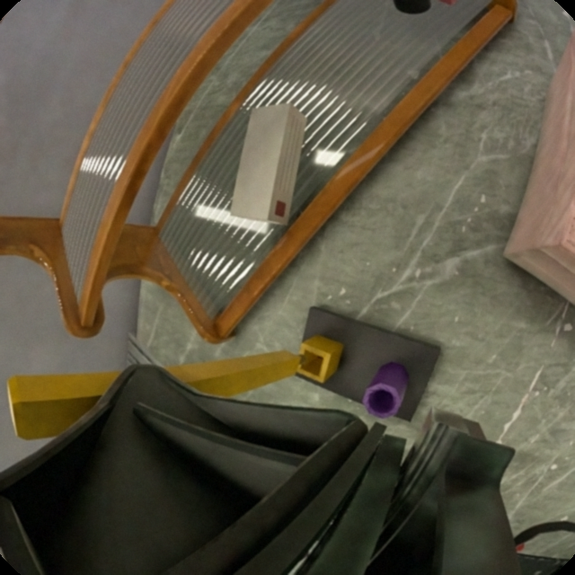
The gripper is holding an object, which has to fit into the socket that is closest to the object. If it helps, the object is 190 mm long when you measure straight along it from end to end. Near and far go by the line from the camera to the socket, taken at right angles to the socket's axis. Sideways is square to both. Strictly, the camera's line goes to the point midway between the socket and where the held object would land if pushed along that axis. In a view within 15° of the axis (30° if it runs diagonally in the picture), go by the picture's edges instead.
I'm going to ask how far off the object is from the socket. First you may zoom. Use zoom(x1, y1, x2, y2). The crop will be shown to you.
zoom(250, 330, 350, 430)
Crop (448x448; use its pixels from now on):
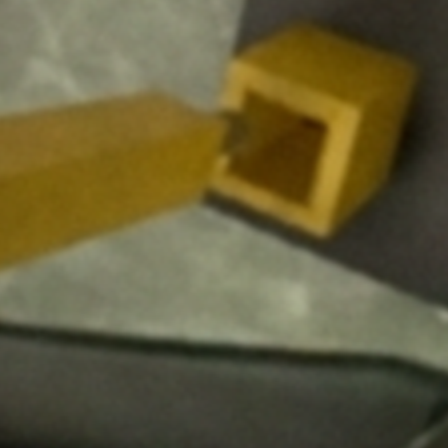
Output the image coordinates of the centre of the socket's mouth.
(278, 148)
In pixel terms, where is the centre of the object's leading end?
(237, 129)
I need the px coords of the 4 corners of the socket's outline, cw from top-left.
(247, 89), (332, 123), (308, 207), (227, 171)
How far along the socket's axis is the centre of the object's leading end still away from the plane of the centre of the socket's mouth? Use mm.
2.7 mm
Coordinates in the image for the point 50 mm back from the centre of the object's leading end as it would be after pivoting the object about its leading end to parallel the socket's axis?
(76, 226)
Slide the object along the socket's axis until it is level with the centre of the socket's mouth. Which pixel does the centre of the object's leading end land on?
(244, 124)
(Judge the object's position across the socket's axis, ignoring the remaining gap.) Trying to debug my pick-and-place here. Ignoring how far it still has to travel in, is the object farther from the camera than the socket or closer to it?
Farther
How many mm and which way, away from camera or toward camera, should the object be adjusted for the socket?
3.1 mm toward the camera.
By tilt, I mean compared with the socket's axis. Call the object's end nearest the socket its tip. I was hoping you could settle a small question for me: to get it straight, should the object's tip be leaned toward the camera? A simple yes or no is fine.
Yes
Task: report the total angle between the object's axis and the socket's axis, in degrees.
10°
